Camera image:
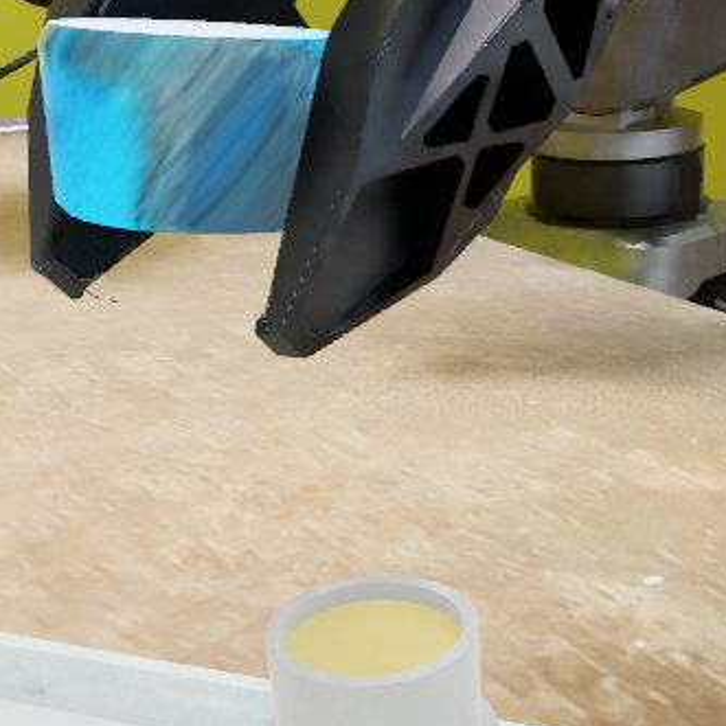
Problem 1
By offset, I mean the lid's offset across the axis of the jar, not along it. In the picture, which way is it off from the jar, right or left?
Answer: left

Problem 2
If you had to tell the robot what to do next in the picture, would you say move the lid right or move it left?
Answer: I'd say move it right.

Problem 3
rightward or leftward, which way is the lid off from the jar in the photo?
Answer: leftward

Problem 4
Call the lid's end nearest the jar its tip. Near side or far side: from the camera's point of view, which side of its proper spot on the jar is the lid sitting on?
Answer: Far side

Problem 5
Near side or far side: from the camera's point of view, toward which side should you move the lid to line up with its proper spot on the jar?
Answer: Near side

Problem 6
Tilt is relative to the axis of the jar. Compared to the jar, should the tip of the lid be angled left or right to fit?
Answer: Right.

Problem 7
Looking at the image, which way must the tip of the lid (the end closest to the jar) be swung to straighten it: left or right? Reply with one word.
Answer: right
